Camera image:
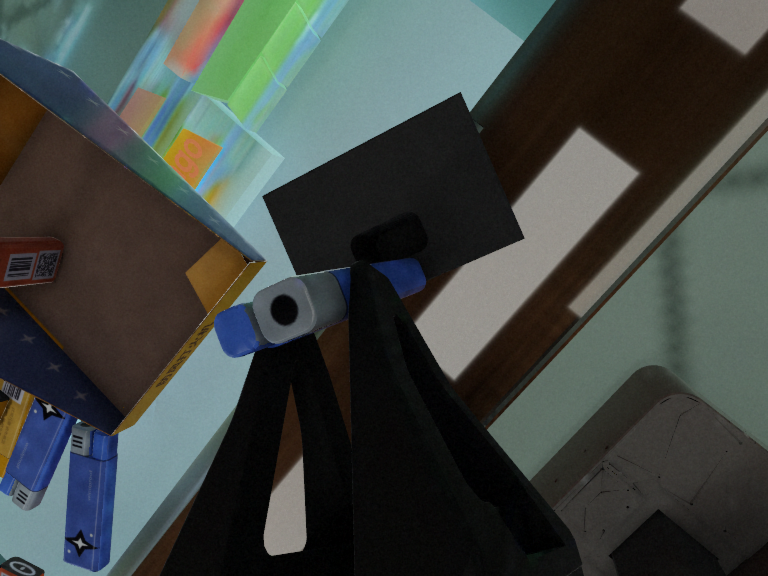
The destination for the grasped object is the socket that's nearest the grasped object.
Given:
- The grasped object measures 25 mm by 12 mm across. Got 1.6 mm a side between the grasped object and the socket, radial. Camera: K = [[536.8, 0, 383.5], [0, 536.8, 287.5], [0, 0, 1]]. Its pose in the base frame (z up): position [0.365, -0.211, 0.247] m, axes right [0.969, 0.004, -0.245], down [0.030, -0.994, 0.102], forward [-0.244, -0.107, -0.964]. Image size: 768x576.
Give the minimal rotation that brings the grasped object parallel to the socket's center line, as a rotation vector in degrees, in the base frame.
[0, 5, 0]

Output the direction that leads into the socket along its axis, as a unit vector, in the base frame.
[0.00, 0.00, -1.00]

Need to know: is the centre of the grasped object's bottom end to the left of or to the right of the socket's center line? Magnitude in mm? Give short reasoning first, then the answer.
Leading end at (391, 284), socket at (388, 242)
Gap along the axis ≈ 11.3 mm
Pushed straight in, it lands at (398, 281)
Its miss has a component of 9.8 px to the right
Scale that way ≈ 2.66 px/mm
Offset = 9.8 / 2.66 = 3.7 mm
So: 3.7 mm right

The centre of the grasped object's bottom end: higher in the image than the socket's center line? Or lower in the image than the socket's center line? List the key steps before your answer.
Leading end at (391, 284), socket at (388, 242)
Gap along the axis ≈ 11.3 mm
Pushed straight in, it lands at (398, 281)
Its miss has a component of 38.2 px toward the bottom of the picture
Scale that way ≈ 2.74 px/mm
Offset = 38.2 / 2.74 = 13.9 mm
So: Lower

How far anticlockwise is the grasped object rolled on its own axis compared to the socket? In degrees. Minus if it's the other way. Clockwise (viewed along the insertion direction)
-1

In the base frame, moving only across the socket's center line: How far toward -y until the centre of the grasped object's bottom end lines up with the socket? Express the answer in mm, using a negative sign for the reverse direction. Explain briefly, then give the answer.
Move to the right ≈ -3.7 mm, along [1.00, 0.00, 0.00]
Move toward the bottom of the picture ≈ -14.0 mm, along [0.00, -1.00, 0.00]
y: -3.7 × 0.0 + -14.0 × -1.0 = 14.0 mm
So: -14.0

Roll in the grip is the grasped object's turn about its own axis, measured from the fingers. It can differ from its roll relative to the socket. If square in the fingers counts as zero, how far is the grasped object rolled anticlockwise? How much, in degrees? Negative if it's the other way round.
-1

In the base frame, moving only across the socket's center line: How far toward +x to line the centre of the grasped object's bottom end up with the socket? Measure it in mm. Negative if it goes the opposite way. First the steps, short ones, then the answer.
Move to the right ≈ -3.7 mm, along [1.00, 0.00, 0.00]
Move toward the bottom of the picture ≈ -14.0 mm, along [0.00, -1.00, 0.00]
x: -3.7 × 1.0 + -14.0 × 0.0 = -3.7 mm
So: -3.7

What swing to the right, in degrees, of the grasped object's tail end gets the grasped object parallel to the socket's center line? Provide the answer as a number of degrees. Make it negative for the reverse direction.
+5

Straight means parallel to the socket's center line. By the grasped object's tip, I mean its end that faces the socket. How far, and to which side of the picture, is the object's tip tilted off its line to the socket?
5° to the right

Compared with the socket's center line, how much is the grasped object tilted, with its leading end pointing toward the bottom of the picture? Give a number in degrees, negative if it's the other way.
0

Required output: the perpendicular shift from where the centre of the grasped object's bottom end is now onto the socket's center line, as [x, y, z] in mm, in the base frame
[-3.8, 14.0, 0.0]
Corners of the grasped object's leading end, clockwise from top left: (353, 281), (416, 254), (429, 287), (366, 312)
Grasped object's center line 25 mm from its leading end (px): (364, 291)
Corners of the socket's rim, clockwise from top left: (346, 239), (414, 207), (431, 246), (363, 277)
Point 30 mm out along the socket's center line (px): (365, 245)
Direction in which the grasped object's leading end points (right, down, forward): [0.33, -0.10, 0.94]
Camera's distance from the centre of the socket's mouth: 19.7 cm
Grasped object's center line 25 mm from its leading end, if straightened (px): (371, 292)
